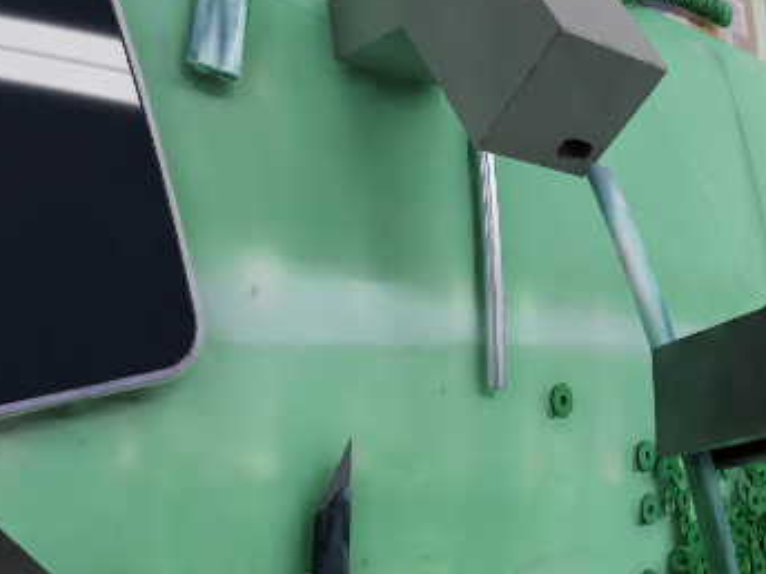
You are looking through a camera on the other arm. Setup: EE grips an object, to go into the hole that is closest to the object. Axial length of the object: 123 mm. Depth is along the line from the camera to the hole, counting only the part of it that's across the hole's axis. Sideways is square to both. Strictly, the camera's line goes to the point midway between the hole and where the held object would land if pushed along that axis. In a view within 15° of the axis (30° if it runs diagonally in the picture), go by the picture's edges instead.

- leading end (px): (598, 170)
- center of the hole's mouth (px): (574, 150)
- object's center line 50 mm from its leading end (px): (665, 351)
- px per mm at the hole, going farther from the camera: 2.3
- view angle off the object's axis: 54°
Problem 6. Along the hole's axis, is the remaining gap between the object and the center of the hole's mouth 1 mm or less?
no
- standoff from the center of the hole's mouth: 6.2 mm
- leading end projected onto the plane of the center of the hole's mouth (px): (586, 150)
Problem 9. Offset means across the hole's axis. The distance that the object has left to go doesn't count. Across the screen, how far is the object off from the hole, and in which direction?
2.8 mm to the right
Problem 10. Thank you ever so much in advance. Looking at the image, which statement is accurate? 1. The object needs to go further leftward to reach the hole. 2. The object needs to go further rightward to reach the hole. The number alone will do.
1
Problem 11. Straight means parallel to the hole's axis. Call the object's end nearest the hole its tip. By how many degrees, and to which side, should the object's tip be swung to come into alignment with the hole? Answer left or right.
6 degrees, left
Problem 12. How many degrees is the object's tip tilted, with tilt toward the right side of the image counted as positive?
6°
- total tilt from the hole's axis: 8°
